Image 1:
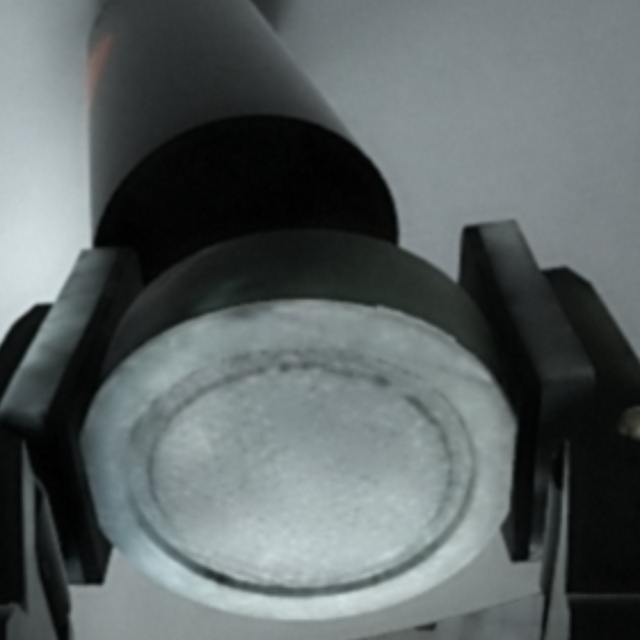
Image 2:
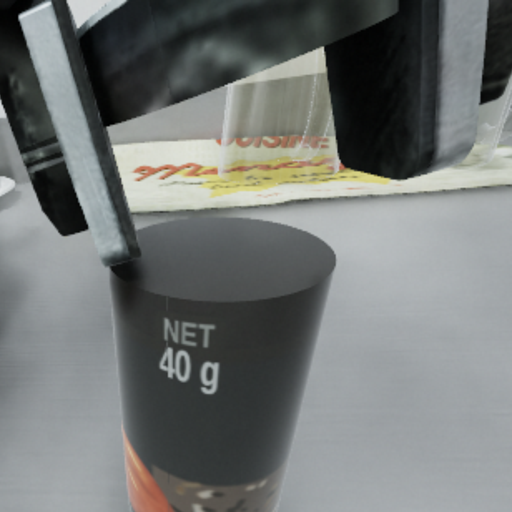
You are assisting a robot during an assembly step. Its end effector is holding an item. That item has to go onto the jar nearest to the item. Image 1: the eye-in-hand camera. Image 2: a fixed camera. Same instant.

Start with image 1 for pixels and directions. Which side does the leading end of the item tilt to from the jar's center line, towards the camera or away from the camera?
away
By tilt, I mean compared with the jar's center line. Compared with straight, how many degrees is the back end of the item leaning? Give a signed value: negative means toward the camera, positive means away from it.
-5°
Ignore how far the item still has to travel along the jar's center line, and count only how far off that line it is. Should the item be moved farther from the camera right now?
No
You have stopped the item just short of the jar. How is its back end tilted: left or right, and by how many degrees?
Left, 13°
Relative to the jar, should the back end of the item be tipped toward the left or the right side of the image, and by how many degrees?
Toward the right side, 13 degrees
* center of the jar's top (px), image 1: (249, 260)
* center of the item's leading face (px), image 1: (302, 402)
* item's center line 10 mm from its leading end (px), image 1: (300, 467)
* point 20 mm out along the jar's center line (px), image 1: (281, 349)
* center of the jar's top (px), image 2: (210, 249)
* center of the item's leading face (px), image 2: (223, 77)
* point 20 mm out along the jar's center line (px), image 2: (217, 138)
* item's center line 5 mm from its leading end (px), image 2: (217, 40)
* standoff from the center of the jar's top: 29 mm
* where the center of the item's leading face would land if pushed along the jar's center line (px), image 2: (213, 250)
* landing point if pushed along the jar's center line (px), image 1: (252, 263)
